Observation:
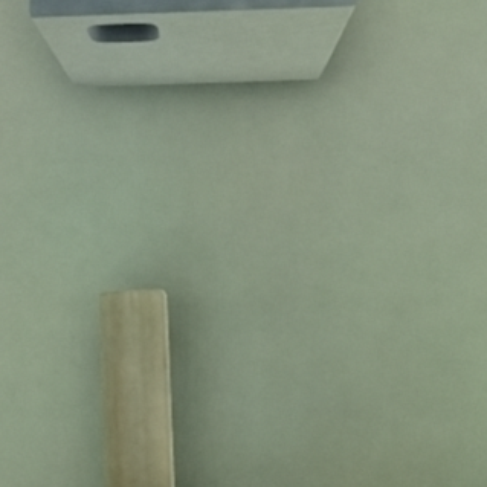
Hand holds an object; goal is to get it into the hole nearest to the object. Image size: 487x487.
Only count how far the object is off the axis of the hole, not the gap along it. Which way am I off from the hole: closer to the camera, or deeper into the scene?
Deeper into the scene.
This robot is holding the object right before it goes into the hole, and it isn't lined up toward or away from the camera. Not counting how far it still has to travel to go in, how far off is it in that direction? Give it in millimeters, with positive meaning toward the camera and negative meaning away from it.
-2.4 mm
